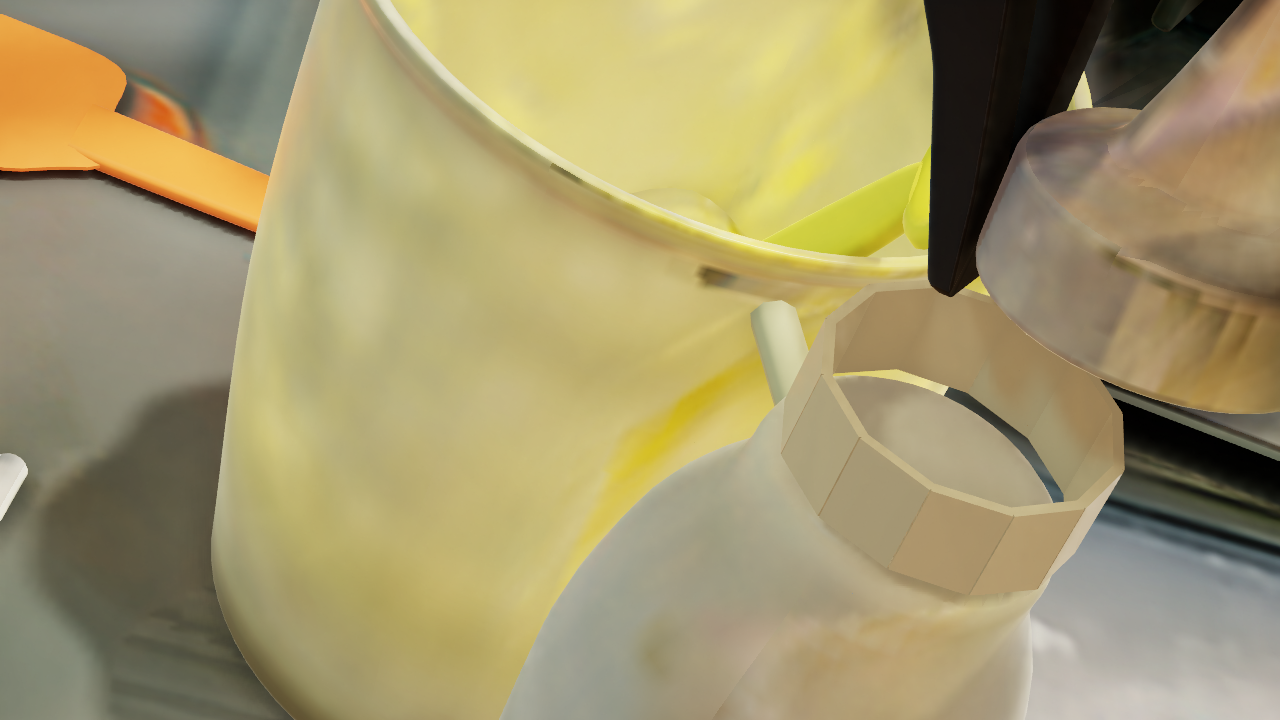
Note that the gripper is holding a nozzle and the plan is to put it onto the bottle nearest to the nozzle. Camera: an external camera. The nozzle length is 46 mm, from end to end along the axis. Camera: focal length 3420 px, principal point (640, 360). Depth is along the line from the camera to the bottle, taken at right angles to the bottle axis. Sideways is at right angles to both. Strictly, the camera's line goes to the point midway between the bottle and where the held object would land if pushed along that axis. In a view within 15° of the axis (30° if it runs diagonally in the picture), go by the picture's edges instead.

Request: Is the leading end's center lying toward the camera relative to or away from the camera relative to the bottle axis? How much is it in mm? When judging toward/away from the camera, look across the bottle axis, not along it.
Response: 11 mm away
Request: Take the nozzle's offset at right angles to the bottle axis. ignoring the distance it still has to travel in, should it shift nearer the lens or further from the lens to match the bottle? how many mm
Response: nearer the lens, 11 mm
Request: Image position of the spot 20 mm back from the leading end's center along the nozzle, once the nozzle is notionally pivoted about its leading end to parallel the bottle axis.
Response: (1226, 188)
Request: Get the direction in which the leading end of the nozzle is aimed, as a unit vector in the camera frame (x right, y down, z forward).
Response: [-0.23, 0.81, 0.53]
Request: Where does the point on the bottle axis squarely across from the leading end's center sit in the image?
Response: (1022, 306)
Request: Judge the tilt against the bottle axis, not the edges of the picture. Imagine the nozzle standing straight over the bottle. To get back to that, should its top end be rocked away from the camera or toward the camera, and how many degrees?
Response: Toward the camera, 6 degrees.
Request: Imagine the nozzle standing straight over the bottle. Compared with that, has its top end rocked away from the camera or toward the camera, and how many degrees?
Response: Away from the camera, 6 degrees.
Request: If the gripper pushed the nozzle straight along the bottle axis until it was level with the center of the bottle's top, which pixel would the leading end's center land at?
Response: (1102, 401)
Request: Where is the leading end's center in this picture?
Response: (1153, 314)
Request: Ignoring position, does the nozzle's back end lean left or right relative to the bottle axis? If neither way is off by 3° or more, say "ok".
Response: Left
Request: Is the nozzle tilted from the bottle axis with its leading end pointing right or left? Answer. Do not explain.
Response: Right
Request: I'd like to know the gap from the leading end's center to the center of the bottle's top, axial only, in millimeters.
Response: 15
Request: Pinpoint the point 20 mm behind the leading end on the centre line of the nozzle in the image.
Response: (1208, 170)
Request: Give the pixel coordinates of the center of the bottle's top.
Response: (974, 394)
